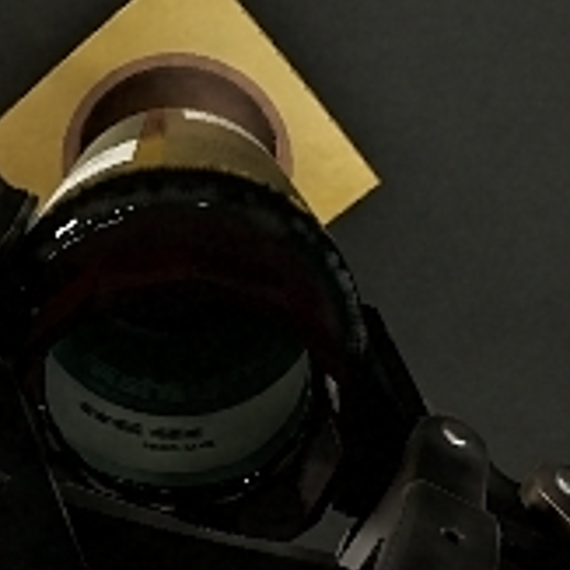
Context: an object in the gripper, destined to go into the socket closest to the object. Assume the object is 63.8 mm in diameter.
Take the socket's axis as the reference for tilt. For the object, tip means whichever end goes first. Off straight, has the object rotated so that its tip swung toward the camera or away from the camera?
Away from the camera
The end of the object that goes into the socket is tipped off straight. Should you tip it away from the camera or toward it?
toward
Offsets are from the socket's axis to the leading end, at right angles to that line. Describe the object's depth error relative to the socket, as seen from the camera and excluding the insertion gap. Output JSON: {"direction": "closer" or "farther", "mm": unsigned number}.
{"direction": "farther", "mm": 5.7}
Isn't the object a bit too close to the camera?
No
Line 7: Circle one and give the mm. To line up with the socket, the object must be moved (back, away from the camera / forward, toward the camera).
Forward, toward the camera, 5.7 mm
